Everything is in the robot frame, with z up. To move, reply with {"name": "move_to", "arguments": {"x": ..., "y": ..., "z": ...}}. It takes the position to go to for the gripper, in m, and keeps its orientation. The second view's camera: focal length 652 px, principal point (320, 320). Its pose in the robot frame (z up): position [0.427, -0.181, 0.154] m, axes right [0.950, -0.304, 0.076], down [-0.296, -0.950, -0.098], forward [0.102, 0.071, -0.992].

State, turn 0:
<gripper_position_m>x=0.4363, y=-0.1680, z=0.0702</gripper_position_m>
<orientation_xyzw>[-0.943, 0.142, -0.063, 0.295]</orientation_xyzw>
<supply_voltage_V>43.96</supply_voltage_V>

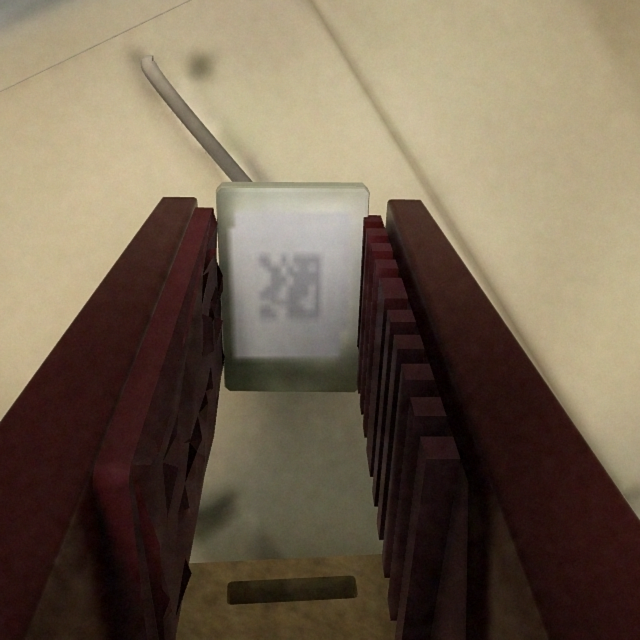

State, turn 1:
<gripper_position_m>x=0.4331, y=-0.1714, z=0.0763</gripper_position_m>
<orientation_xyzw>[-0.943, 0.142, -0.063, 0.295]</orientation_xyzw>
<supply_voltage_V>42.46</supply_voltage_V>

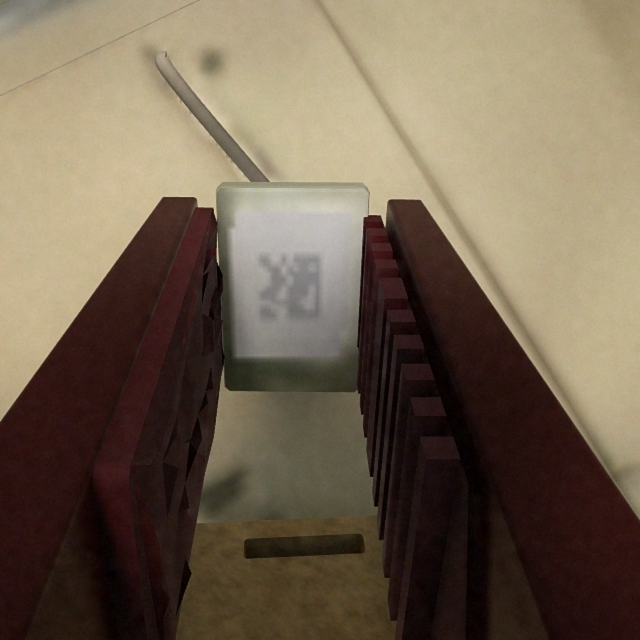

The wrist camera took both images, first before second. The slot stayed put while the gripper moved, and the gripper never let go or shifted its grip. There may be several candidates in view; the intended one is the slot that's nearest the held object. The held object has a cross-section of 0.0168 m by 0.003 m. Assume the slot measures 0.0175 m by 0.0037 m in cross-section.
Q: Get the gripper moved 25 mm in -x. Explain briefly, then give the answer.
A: Now at x=0.4331, y=-0.1714, z=0.0763
Move by x=-0.0250, y=0.0000, z=0.0000
x: 0.4331 - 0.0250 = 0.4081
y: -0.1714 + 0.0000 = -0.1714
z: 0.0763 + 0.0000 = 0.0763
Answer: {"name": "move_to", "arguments": {"x": 0.4081, "y": -0.1714, "z": 0.0763}}
